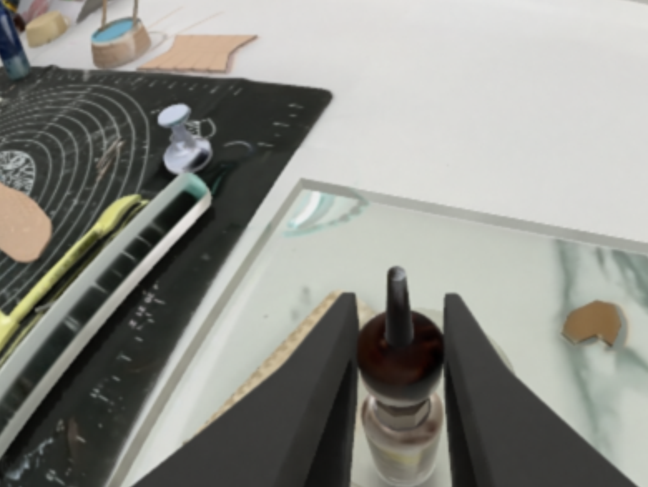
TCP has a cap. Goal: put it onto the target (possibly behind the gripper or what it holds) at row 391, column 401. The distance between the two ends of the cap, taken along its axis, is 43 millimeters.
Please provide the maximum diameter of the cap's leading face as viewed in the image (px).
82 px

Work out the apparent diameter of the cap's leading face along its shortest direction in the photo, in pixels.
72 px

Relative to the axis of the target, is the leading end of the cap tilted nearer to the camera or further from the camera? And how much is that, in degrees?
further, 1.0 degrees

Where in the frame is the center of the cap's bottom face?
(401, 371)

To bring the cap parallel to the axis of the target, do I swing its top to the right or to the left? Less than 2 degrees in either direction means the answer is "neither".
neither

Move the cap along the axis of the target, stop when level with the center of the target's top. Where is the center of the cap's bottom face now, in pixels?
(403, 396)

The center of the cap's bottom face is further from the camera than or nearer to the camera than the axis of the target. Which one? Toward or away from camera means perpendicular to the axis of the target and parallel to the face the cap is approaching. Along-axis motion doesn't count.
nearer

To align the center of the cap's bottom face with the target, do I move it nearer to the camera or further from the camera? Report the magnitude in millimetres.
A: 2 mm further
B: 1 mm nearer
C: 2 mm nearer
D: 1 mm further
A

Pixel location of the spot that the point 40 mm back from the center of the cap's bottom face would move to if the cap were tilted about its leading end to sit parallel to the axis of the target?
(396, 277)

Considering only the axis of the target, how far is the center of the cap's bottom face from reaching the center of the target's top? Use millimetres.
17 mm

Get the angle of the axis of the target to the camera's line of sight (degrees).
23.0 degrees

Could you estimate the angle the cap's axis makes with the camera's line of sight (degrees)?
24.5 degrees

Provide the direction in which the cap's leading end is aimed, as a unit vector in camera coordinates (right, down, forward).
[-0.04, 0.70, 0.71]

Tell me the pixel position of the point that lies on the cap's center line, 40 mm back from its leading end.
(396, 280)
